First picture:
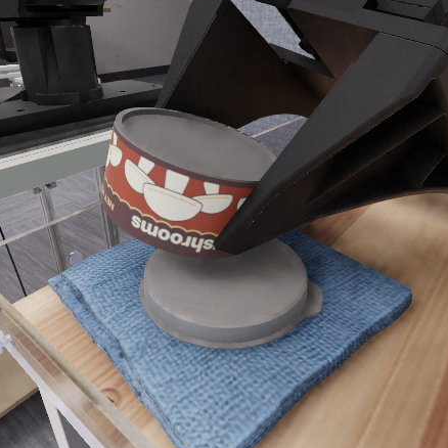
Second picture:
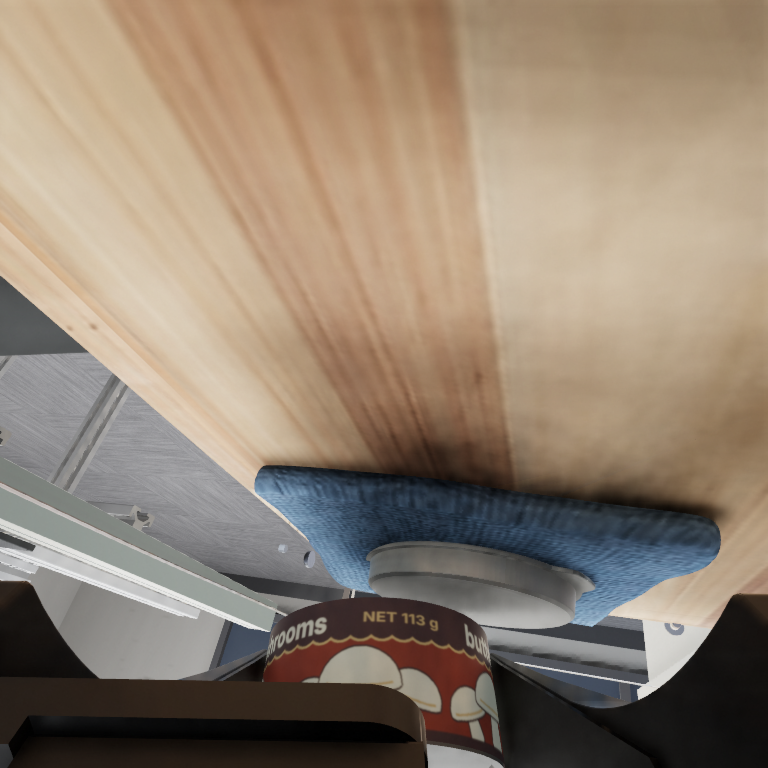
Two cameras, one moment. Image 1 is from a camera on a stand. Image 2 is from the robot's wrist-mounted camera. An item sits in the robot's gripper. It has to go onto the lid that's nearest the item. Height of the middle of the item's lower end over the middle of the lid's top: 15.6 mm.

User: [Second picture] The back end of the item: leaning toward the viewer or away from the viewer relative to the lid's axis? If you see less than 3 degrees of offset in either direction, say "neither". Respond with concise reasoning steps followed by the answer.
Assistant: If it were straight, the item would be seen about 84° from end-on
It's seen about 70° from end-on
Its back end leans 84 - 70 = 14° toward the viewer, so its leading end points away from the viewer
Answer: toward

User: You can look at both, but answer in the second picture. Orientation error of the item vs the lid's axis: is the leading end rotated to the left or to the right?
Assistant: left

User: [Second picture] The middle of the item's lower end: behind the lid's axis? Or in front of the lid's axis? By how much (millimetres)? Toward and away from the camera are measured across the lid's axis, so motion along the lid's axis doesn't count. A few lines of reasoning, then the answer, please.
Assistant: The second picture: leading end at (378, 645), lid at (466, 604)
The first picture: leading end at (182, 208), lid at (225, 266)
Let g be the gap along the axis, d the offset away from the second picture's camera, and s the offset to the right in the second picture
s ≈ -24.8 mm
In the second picture it looks 15.4 mm out along the axis: 0.98 g + 0.19 d + 0.01 s = 15.4
In the first picture it looks -17.9 mm across the axis (right is positive): -0.77 d + 0.63 s = -17.9
Solving: g = 15.4 mm, d = 3.0 mm
Answer: behind, 3.0 mm

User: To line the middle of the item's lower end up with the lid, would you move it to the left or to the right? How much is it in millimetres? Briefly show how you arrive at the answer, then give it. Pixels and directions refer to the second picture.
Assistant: Leading end at (378, 645), lid at (466, 604)
Gap along the axis ≈ 15.6 mm
Pushed straight on, it lands at (387, 591)
Its miss has a component of 79.9 px to the left
Scale that way ≈ 3.22 px/mm
Offset = 79.9 / 3.22 = 24.8 mm
Answer: right, 24.8 mm

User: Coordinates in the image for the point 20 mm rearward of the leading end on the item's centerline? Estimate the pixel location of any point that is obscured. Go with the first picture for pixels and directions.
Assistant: (195, 164)

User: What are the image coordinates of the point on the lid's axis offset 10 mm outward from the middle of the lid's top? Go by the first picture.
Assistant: (225, 244)

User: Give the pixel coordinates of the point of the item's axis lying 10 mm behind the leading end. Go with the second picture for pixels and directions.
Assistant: (377, 683)

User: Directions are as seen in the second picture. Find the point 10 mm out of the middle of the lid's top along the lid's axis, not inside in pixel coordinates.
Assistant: (463, 640)

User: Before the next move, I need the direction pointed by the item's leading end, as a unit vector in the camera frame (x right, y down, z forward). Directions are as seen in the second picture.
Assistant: [0.01, -0.66, 0.75]

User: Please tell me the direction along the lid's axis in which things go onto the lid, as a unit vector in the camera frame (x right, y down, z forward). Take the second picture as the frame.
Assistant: [0.18, -0.81, 0.55]

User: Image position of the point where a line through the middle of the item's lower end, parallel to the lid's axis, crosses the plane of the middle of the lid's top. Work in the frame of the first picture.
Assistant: (184, 240)

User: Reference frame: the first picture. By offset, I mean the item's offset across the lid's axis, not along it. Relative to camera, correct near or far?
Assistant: Near

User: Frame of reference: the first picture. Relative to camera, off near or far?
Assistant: Far
